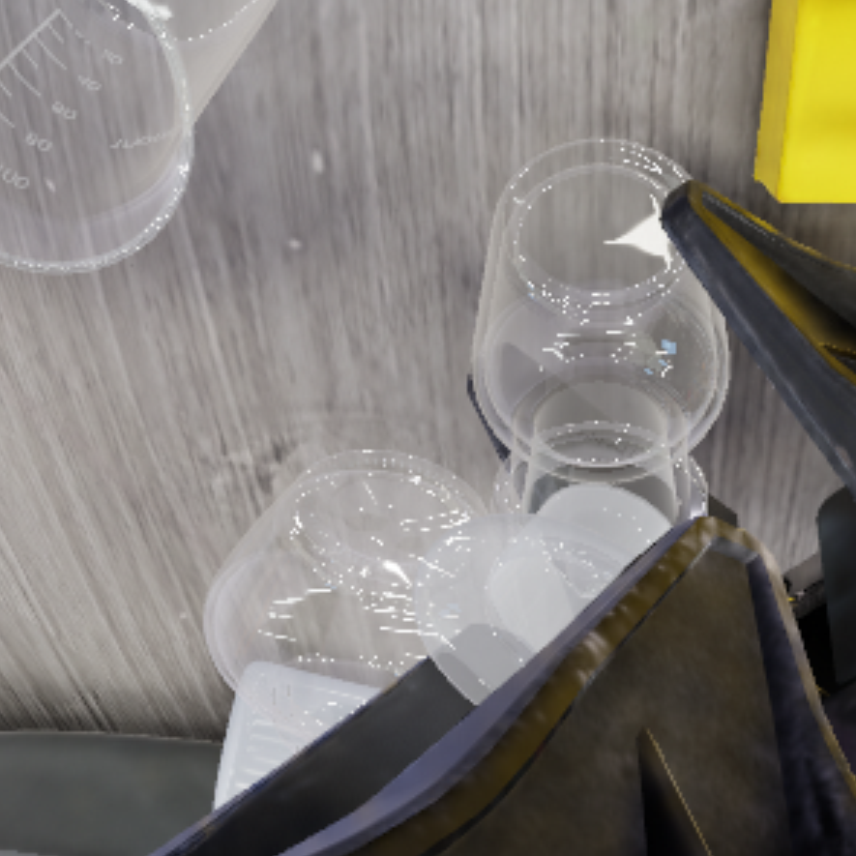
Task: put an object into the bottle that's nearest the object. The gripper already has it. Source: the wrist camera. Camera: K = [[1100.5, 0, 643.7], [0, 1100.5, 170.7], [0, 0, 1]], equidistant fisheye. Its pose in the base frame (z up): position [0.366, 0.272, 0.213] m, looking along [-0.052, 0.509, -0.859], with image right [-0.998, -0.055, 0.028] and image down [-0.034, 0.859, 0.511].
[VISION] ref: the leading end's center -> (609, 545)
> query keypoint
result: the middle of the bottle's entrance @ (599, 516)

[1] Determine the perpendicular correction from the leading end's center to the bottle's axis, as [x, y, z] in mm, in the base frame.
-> [1.1, 7.7, 0.0]
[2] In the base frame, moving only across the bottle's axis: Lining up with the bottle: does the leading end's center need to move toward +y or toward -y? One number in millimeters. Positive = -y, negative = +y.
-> -7.7
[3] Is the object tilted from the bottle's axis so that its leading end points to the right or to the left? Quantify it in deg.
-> right, 20 degrees
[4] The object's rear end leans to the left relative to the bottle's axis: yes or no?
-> yes
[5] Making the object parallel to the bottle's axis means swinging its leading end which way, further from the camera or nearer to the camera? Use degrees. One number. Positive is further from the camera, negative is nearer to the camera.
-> -11
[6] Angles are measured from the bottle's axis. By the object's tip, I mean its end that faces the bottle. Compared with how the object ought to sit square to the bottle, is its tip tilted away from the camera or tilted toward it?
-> Away from the camera
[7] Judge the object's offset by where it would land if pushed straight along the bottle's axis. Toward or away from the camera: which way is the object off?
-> Toward the camera
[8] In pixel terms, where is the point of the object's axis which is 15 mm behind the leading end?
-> (569, 614)
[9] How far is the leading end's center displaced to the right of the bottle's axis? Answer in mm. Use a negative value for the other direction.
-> 1.4
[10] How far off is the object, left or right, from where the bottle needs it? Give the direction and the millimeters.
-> 1.4 mm right
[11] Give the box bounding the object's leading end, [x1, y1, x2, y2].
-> [537, 482, 683, 604]
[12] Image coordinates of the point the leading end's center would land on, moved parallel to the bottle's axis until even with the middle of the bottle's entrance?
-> (608, 481)
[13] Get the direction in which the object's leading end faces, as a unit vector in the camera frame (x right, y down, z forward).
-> [0.31, -0.32, 0.89]
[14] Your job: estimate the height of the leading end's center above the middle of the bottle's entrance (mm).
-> 12.3 mm
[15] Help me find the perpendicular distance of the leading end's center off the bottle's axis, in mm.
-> 7.8 mm
